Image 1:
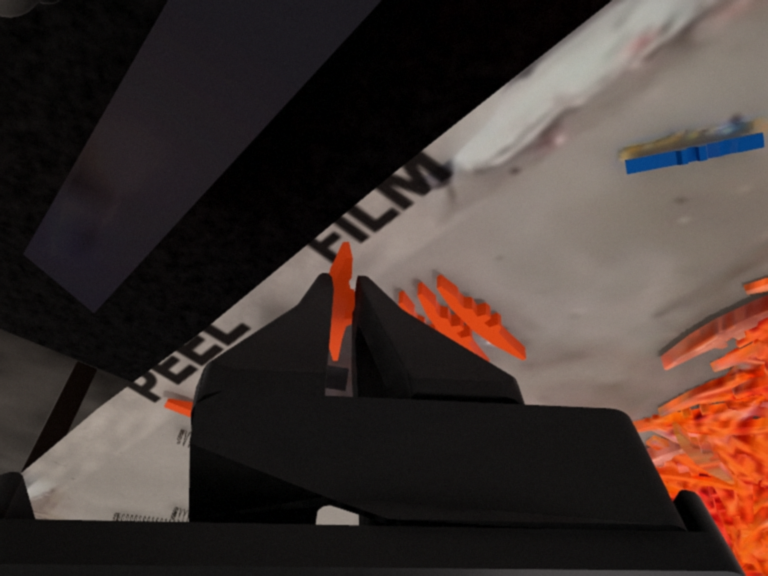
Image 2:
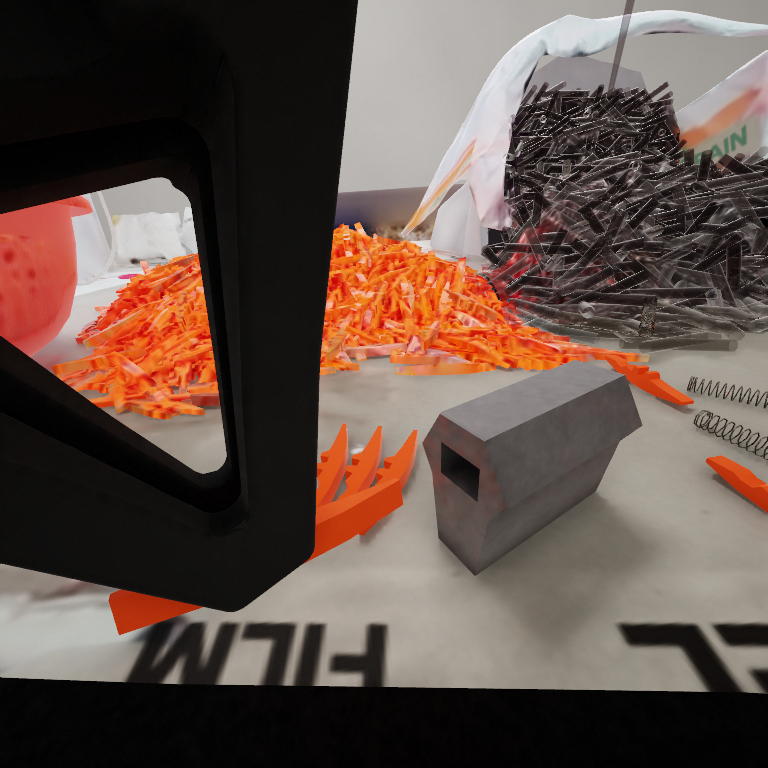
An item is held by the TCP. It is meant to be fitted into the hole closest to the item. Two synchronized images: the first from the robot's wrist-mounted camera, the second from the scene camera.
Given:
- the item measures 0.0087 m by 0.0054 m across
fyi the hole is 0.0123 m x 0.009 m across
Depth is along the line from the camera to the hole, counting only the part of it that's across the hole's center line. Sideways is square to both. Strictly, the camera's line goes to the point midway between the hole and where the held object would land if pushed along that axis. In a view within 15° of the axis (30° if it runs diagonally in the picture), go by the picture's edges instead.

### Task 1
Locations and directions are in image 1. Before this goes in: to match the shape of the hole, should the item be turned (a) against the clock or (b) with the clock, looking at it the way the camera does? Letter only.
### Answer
b
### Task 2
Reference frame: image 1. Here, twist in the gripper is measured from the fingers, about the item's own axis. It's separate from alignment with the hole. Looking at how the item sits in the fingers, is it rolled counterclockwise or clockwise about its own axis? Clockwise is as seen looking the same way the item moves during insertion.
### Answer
counterclockwise
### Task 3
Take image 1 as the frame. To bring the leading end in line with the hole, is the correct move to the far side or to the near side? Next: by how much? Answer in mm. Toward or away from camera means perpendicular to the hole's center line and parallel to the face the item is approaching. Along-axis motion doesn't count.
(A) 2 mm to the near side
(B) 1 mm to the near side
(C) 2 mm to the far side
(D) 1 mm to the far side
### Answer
C
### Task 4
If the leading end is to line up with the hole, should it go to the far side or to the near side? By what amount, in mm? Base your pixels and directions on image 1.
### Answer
far side, 2 mm
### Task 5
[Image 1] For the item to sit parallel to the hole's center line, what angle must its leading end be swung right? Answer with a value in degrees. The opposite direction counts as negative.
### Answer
-0.1
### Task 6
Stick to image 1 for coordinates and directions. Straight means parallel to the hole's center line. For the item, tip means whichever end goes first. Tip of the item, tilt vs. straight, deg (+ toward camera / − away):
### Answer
-4.0°
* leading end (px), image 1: (333, 353)
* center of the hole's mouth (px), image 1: (328, 376)
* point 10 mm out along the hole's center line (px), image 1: (331, 358)
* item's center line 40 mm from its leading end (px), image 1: (346, 270)
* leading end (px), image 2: (400, 491)
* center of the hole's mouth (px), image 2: (458, 471)
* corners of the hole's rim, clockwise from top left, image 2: (441, 441), (479, 469), (477, 502), (440, 472)
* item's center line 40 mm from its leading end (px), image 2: (179, 584)
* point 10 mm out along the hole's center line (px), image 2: (423, 488)
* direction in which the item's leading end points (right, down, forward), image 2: [0.85, -0.21, 0.48]
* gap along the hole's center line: 16 mm
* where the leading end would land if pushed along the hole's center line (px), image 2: (458, 463)
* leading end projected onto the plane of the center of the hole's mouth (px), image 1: (328, 382)
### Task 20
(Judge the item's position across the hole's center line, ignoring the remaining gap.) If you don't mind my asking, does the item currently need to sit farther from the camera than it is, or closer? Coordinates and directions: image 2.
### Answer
farther
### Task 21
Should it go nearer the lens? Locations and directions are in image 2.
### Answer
No
